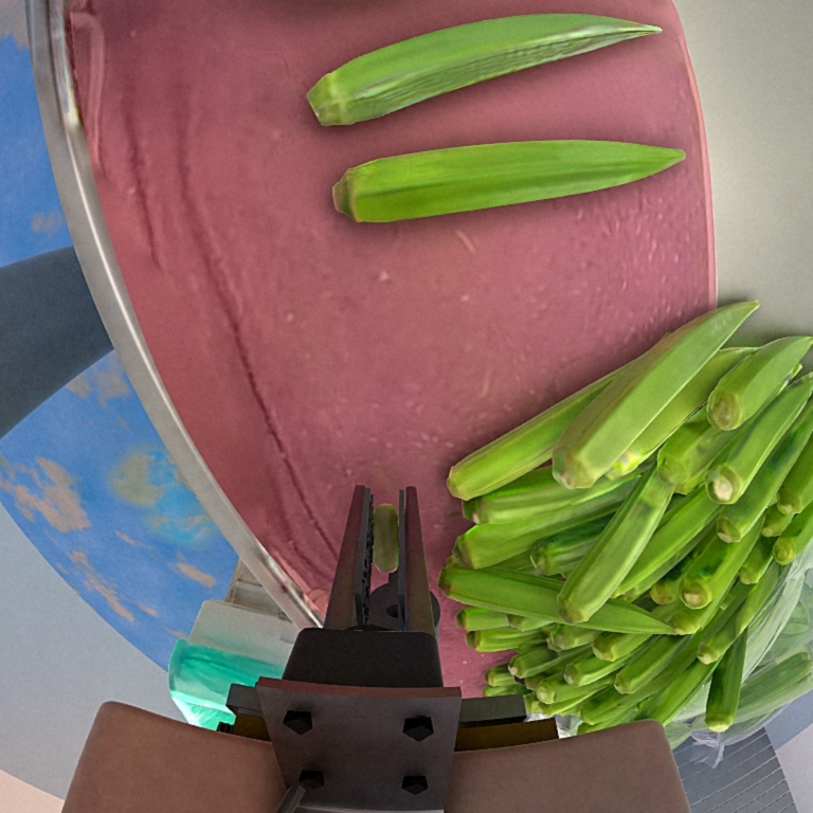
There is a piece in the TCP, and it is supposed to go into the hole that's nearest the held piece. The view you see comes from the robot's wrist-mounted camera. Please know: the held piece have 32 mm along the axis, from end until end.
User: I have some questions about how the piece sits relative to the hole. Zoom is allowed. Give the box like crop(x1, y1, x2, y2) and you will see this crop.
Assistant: crop(310, 470, 480, 640)
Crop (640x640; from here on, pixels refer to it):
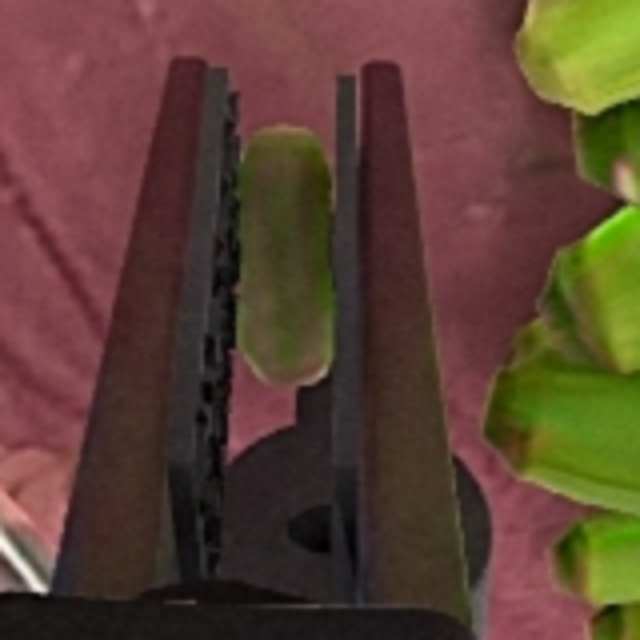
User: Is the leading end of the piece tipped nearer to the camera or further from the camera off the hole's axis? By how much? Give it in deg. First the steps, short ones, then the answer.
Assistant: If it were straight, the piece would be seen about 38° from end-on
It's seen about 51° from end-on
Its rear end leans 51 - 38 = 13° further from the camera, so its leading end points nearer to the camera
Final answer: 13 degrees nearer
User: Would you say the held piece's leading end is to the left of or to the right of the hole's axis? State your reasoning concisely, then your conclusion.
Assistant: Leading end at (291, 371), hole at (343, 528)
Gap along the axis ≈ 23.0 mm
Pushed straight in, it lands at (302, 481)
Its miss has a component of 36.7 px to the left
Scale that way ≈ 8.16 px/mm
Offset = 36.7 / 8.16 = 4.5 mm
Final answer: left
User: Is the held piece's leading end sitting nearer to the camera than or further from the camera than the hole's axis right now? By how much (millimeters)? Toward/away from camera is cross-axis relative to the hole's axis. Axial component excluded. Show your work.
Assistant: Leading end at (291, 371), hole at (343, 528)
Gap along the axis ≈ 23.0 mm
Pushed straight in, it lands at (302, 481)
Its miss has a component of 50.2 px further from the camera
Scale that way ≈ 6.54 px/mm
Offset = 50.2 / 6.54 = 7.7 mm
Final answer: 7.7 mm further
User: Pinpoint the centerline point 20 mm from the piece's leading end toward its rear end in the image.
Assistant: (279, 230)
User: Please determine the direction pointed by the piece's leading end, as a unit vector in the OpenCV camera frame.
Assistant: [0.04, 0.96, 0.28]
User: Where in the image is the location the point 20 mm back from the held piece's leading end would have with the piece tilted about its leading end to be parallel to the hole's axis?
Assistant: (280, 256)
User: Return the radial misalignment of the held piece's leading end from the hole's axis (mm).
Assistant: 8.9
